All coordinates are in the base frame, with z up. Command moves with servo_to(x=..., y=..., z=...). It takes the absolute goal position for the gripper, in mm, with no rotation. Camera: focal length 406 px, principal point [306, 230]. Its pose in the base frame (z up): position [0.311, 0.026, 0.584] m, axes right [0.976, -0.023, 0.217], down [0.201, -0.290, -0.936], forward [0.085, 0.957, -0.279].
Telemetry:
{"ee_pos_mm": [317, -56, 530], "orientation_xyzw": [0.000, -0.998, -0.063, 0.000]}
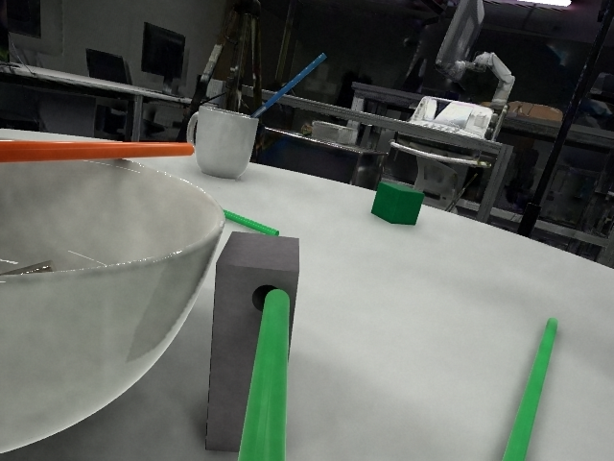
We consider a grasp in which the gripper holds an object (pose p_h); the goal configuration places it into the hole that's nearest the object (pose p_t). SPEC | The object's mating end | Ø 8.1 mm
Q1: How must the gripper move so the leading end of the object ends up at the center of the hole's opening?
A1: servo_to(x=314, y=-55, z=530)

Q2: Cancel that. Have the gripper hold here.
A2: servo_to(x=317, y=-56, z=530)
